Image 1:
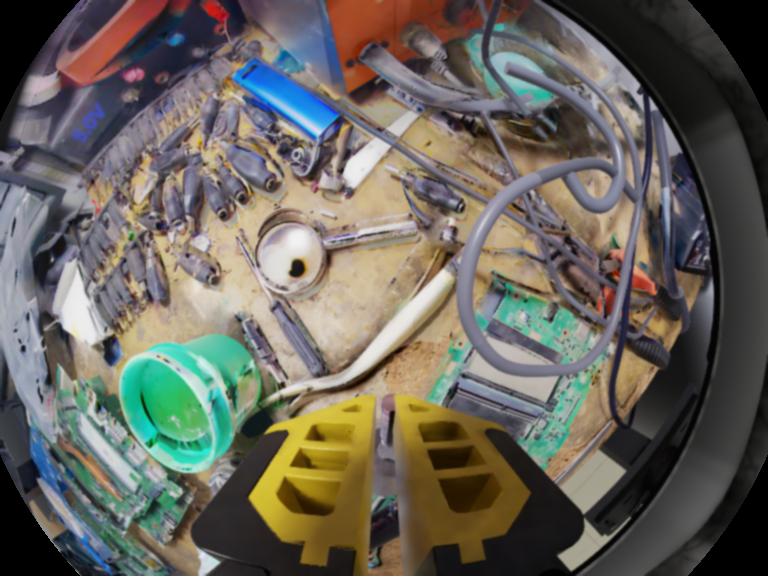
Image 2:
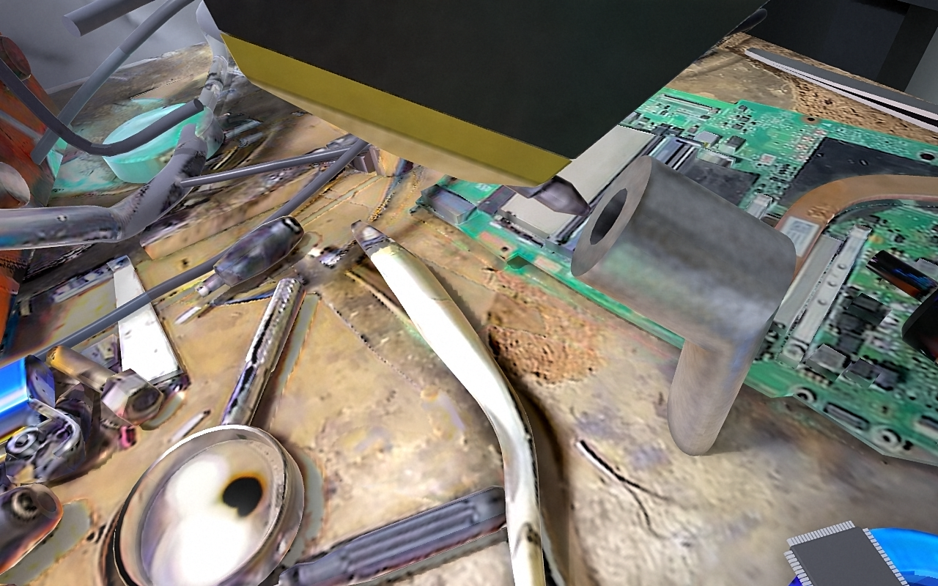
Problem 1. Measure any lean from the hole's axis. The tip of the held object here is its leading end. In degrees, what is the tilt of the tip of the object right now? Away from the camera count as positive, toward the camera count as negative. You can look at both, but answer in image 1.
+4.5°
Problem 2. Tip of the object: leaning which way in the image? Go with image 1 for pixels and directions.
Right
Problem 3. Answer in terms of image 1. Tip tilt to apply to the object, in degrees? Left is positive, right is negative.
+2.7°
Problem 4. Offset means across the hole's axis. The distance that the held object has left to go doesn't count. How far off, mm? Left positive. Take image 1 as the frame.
1.6 mm
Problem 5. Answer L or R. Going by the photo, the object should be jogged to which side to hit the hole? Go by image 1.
R
